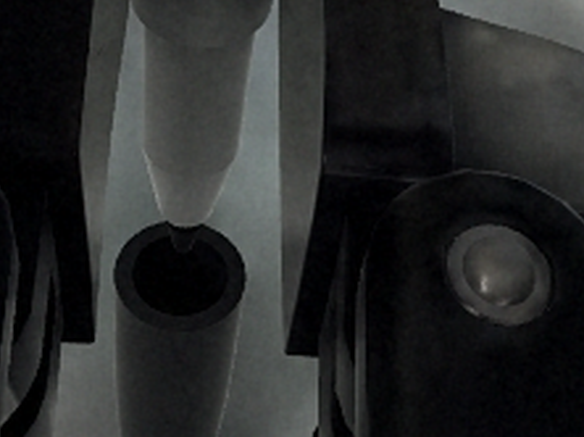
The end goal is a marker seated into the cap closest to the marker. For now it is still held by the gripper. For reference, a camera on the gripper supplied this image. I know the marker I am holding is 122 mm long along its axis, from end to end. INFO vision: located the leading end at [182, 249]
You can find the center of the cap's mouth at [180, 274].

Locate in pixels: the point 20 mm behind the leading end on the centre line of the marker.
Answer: [192, 116]
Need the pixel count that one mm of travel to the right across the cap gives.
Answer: 10.3
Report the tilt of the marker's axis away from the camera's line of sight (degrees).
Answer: 33°
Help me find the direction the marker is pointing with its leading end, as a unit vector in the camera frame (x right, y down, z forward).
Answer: [-0.07, 0.66, 0.75]
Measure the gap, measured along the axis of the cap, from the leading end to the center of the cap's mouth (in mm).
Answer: 7.5 mm
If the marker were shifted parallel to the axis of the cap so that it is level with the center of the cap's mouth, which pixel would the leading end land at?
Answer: [179, 294]
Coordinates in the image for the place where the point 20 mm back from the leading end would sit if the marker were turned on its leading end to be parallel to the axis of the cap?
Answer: [193, 108]
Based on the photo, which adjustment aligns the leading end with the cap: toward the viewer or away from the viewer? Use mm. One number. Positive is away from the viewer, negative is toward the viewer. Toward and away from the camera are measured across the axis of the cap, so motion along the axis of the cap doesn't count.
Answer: 2.3
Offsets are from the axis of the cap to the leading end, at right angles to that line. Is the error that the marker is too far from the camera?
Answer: No
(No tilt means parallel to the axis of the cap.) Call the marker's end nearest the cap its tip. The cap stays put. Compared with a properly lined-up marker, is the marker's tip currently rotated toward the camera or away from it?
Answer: The tip is rotated 2° away from the camera.
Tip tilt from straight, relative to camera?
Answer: 2° away from the camera.
